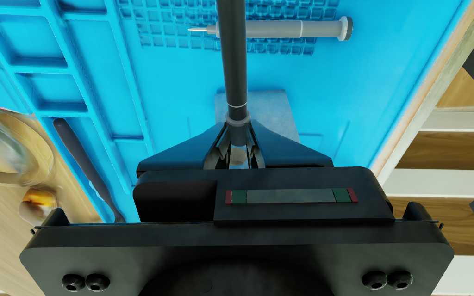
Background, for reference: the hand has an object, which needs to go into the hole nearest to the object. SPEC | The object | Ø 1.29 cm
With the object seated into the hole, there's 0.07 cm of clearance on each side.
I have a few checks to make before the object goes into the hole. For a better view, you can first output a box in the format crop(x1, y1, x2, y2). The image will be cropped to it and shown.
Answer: crop(160, 60, 320, 220)
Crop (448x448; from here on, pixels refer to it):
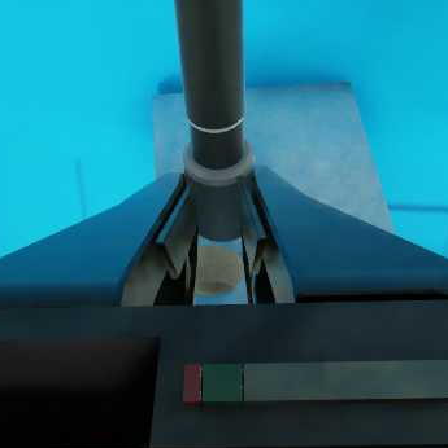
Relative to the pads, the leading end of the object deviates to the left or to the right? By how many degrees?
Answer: 0°
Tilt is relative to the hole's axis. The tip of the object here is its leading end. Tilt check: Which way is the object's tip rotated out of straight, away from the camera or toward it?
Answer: The tip is rotated 5° away from the camera.
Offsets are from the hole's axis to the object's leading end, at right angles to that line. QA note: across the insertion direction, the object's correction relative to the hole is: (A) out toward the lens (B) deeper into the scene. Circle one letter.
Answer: B
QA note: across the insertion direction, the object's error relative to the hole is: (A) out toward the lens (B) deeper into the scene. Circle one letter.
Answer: A
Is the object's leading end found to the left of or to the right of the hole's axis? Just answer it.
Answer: Right
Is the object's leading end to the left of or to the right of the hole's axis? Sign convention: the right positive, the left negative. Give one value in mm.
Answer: 3
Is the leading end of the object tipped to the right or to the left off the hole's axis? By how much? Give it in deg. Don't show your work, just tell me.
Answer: 1° right
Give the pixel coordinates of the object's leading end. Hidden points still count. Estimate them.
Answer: (222, 218)
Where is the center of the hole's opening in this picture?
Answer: (211, 269)
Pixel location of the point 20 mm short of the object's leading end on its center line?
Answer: (218, 150)
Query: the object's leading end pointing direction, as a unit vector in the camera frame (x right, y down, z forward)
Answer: [0.05, 0.60, 0.80]
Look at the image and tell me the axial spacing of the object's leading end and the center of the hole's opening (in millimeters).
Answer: 18
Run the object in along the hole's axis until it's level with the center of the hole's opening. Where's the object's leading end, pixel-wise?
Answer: (224, 276)
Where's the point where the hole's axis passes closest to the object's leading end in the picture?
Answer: (208, 211)
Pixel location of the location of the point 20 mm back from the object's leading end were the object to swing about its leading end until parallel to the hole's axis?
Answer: (219, 143)
